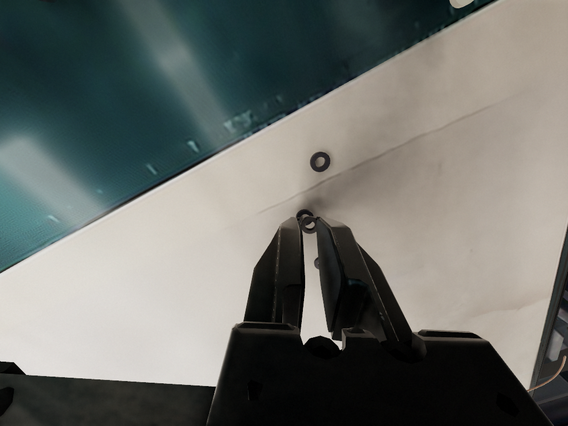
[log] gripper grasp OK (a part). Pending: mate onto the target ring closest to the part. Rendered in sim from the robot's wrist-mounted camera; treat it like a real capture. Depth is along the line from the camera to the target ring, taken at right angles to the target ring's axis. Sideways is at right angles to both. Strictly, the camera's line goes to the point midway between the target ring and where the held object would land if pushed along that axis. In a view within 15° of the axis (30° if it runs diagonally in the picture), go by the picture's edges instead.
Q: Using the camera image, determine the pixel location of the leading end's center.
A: (309, 224)
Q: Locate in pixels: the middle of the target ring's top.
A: (304, 218)
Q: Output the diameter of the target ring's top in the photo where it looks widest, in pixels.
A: 18 px
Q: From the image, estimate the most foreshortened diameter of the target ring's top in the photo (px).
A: 15 px
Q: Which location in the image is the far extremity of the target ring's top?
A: (307, 225)
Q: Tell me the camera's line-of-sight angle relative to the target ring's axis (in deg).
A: 31°
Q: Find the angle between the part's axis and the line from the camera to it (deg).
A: 25°
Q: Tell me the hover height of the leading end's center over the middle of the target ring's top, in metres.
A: 0.0036 m
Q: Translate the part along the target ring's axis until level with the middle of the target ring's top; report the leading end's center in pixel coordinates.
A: (308, 220)
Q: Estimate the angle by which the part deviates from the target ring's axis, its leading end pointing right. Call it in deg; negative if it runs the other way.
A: 5
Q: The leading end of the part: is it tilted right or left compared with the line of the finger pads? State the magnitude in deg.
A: Can't tell exactly from this view: probably between 12° left and 44° right. I'd look again from closer, or from another side.
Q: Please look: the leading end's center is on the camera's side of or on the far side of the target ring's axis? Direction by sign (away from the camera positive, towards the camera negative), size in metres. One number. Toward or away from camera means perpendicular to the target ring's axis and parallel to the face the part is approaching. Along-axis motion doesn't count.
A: 0.0021
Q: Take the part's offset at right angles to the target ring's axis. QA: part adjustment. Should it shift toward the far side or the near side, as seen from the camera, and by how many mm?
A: Near side, 2.1 mm
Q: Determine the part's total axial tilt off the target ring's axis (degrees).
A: 10°
